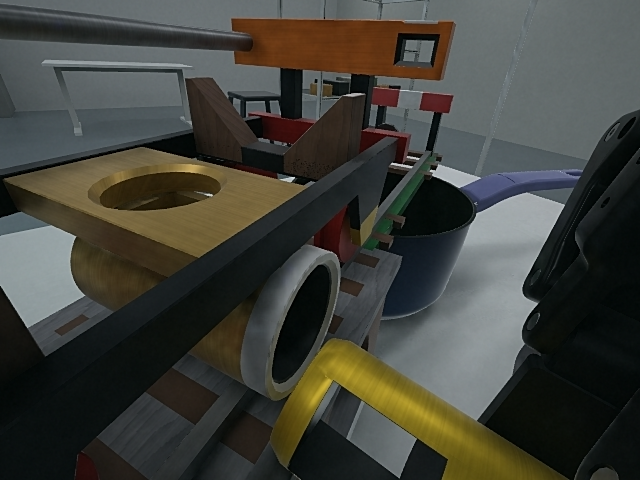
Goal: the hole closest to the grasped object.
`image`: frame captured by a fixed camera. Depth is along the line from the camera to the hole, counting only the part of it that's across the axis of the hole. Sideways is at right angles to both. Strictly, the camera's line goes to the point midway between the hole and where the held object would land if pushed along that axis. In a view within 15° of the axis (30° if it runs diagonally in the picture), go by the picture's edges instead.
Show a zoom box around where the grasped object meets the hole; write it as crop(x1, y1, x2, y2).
crop(160, 130, 510, 480)
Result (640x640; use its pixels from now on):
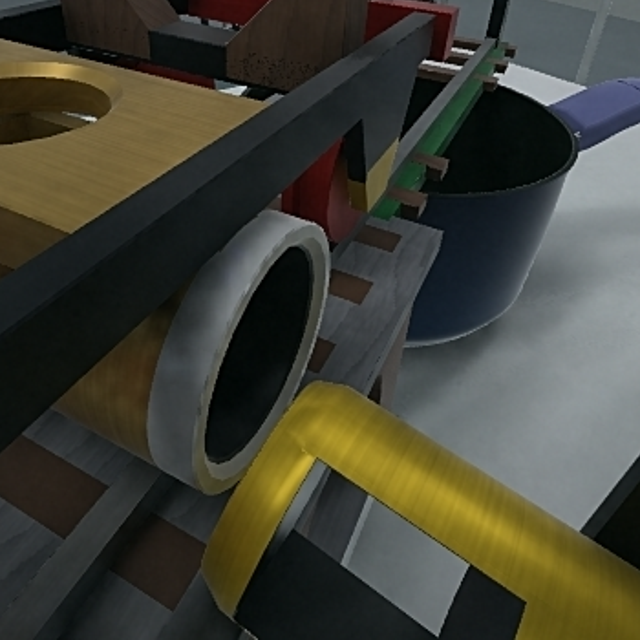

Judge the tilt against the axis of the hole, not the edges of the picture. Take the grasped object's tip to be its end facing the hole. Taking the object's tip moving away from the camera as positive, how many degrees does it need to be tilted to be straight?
5.5°

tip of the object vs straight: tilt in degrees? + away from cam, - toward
-5.5°

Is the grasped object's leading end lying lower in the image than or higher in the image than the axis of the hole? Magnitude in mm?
lower, 15.0 mm

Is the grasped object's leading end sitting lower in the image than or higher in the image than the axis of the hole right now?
lower

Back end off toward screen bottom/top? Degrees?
Toward screen bottom, 8.2°

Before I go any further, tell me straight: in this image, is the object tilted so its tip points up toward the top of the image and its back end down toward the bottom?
Yes
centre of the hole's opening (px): (273, 352)
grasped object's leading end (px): (264, 470)
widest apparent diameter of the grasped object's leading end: 232 px
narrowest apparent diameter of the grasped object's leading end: 28 px
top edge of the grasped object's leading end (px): (318, 377)
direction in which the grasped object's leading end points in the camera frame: [-0.84, -0.45, 0.31]
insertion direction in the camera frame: [-0.89, -0.29, 0.35]
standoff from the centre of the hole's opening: 5.1 mm
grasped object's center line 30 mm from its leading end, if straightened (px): (478, 582)
